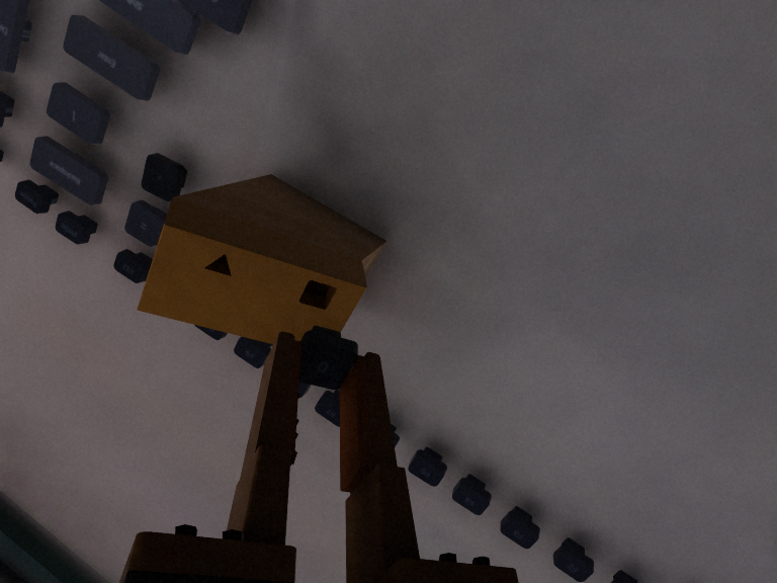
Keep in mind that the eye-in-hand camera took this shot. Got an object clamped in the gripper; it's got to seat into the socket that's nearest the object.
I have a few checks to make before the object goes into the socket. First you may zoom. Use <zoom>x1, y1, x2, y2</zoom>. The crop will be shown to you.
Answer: <zoom>230, 240, 370, 380</zoom>
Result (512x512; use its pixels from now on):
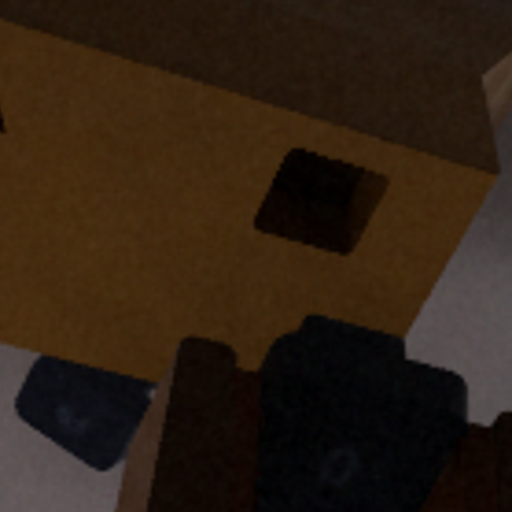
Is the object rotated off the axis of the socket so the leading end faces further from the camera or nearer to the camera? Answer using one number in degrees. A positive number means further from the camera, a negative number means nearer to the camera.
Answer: 2
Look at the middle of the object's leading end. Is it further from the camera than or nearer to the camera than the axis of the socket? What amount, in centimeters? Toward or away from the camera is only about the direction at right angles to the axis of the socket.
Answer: further, 0.05 cm
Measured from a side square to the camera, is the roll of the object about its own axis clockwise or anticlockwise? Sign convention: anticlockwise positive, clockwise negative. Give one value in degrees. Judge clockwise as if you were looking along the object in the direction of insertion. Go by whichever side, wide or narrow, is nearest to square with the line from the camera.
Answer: -25
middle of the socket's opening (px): (321, 202)
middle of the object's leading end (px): (337, 365)
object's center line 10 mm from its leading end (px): (343, 450)
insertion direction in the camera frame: [-0.15, -0.61, 0.78]
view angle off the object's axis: 40°
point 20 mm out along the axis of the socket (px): (333, 358)
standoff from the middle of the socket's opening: 2.03 cm
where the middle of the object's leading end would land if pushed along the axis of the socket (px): (324, 207)
